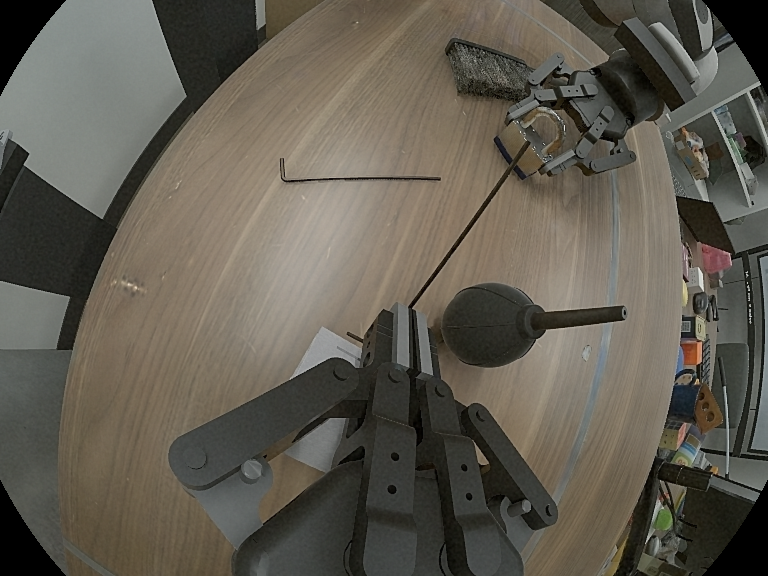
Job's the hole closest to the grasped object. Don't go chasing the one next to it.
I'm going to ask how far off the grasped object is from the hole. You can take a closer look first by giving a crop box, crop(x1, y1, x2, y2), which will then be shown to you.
crop(290, 250, 460, 420)
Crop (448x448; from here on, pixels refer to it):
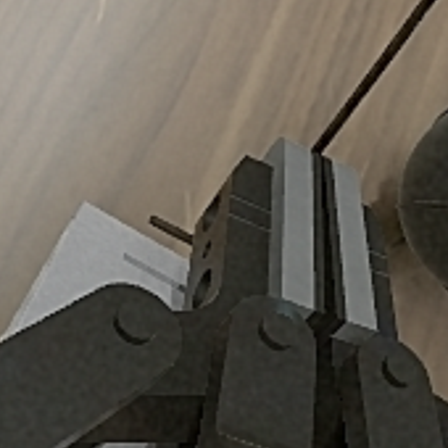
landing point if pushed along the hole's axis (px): [169, 273]
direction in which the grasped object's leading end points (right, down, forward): [-0.47, 0.71, 0.52]
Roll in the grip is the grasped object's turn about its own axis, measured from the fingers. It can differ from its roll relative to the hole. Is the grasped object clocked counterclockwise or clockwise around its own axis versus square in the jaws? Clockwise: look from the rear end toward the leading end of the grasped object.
clockwise
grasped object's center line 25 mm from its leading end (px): [251, 157]
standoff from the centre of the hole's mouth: 0.8 cm
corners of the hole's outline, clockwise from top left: [124, 252], [211, 300], [210, 307], [122, 258]
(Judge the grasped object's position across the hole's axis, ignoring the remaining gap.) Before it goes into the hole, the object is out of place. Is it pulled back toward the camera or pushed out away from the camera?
Pushed out
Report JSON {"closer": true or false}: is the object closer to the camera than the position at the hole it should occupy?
{"closer": false}
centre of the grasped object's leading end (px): [189, 244]
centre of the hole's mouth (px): [167, 280]
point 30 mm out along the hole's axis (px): [249, 162]
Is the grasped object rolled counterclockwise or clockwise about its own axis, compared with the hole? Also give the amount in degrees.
2° counterclockwise
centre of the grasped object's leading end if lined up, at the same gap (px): [187, 251]
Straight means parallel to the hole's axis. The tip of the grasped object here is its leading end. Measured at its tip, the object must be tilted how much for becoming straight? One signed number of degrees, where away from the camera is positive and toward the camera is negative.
-14°
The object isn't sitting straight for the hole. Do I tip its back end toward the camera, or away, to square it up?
Away
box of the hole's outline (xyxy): [122, 252, 211, 307]
